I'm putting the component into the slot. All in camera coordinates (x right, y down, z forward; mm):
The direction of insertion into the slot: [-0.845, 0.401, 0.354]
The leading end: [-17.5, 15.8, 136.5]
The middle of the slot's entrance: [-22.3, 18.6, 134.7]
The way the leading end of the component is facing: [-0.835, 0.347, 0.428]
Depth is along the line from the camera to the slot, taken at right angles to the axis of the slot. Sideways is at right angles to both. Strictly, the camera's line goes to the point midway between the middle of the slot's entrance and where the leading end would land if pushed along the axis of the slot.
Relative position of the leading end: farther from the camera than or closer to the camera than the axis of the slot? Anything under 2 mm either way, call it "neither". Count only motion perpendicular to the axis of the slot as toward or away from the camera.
farther
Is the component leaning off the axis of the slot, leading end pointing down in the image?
no
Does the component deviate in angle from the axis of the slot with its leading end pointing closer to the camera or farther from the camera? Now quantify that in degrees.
farther, 4°
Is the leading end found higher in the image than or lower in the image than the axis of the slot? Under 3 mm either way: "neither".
neither
